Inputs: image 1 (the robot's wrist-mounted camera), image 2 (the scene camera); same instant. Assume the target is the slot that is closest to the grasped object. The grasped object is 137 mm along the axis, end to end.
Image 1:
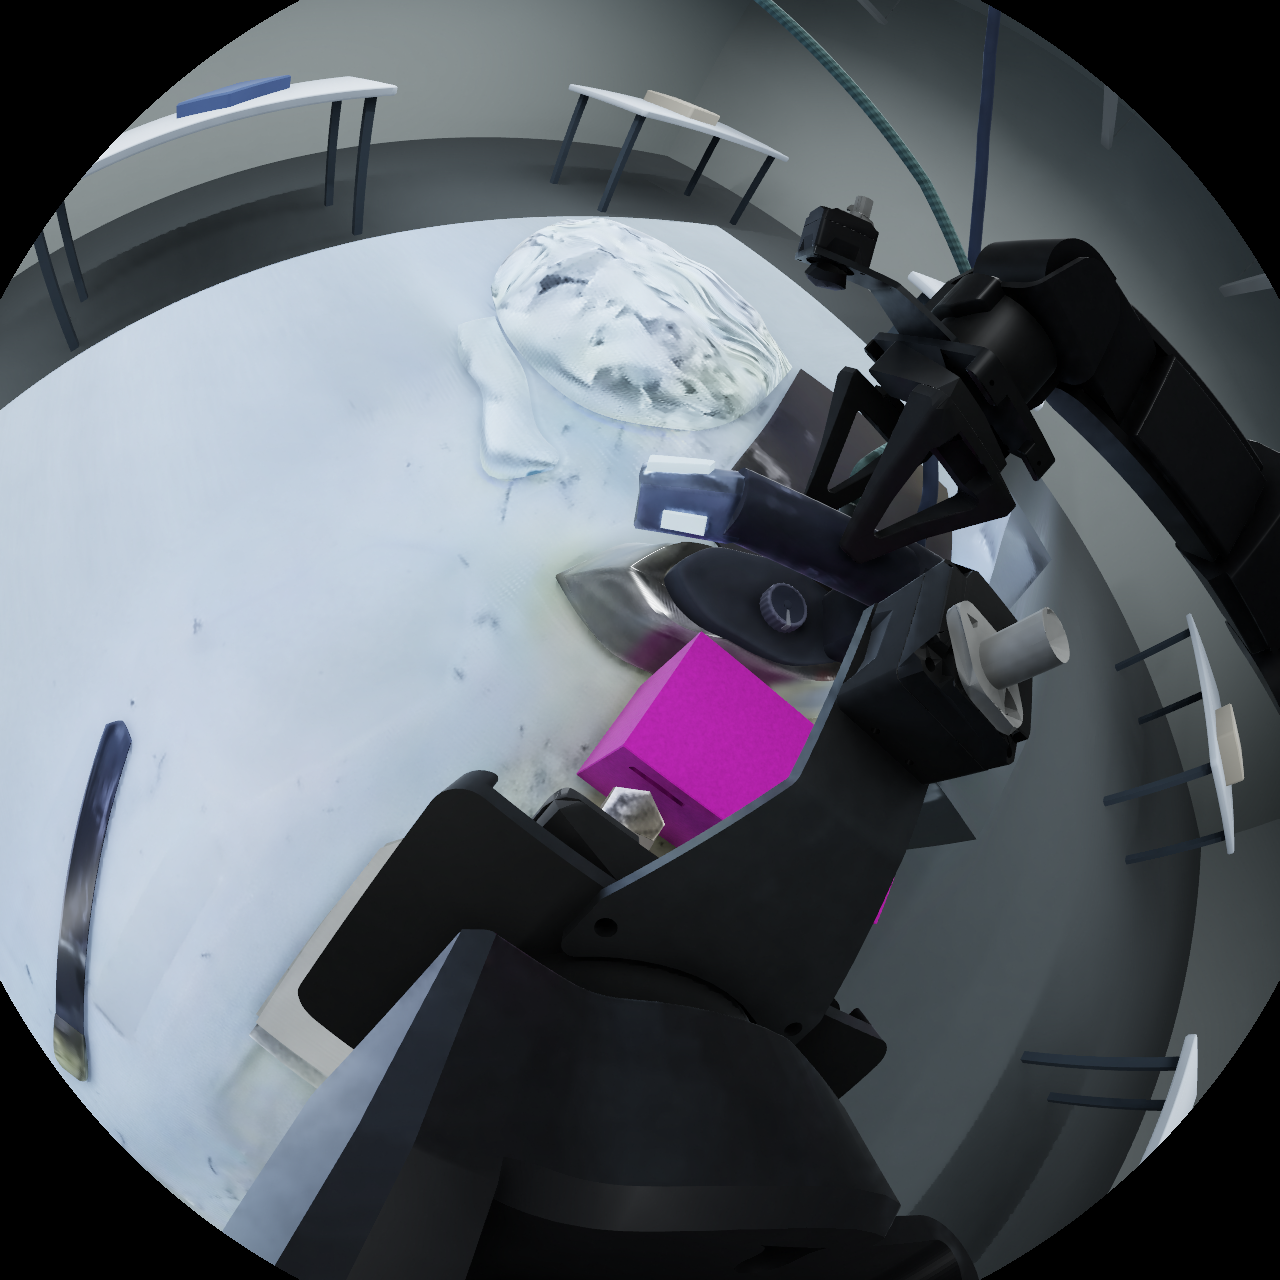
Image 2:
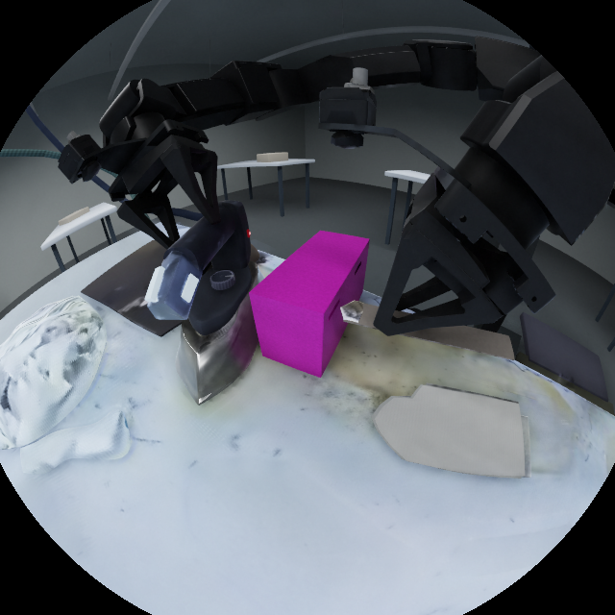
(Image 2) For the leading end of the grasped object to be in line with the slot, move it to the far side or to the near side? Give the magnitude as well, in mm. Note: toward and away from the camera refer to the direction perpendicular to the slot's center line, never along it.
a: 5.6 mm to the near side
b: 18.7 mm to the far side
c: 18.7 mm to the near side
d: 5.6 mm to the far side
d
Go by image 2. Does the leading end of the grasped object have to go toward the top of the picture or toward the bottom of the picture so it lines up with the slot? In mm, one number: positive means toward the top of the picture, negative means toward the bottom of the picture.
-1.6
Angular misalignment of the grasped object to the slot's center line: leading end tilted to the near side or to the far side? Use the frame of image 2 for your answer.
Far side
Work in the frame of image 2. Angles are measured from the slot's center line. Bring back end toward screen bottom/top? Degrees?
Toward screen bottom, 2°
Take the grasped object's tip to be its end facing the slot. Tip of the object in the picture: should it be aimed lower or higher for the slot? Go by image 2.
higher
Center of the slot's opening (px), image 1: x=657, y=786
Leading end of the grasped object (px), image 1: x=648, y=791
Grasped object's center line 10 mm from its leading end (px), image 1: x=635, y=812
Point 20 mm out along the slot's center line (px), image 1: x=631, y=827
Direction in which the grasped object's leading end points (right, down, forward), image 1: [0.50, -0.65, 0.57]
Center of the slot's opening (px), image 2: x=334, y=309
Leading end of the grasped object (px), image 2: x=340, y=308
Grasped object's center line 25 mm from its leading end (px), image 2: x=372, y=315
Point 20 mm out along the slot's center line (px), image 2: x=358, y=315
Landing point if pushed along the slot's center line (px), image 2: x=333, y=306
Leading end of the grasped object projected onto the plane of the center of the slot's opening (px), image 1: x=656, y=780
